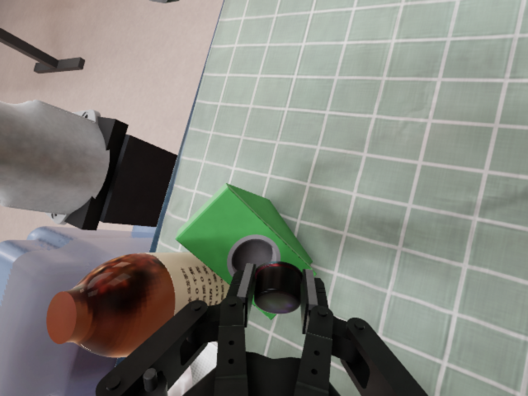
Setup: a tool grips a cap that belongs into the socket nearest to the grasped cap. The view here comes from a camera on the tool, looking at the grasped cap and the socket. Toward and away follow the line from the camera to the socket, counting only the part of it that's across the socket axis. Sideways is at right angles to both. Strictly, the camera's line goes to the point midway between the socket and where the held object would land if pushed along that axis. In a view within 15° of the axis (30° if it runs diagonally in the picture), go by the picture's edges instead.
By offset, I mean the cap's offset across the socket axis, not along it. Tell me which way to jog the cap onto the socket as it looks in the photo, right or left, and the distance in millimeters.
Left, 11.2 millimeters
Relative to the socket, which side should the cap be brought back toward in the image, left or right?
Left
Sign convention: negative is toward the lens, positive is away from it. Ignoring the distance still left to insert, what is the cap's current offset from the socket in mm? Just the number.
5.8
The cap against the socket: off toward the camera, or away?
away
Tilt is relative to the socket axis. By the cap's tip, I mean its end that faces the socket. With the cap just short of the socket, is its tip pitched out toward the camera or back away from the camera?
Out toward the camera
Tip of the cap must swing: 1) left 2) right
1
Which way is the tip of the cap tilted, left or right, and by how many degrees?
Right, 26 degrees
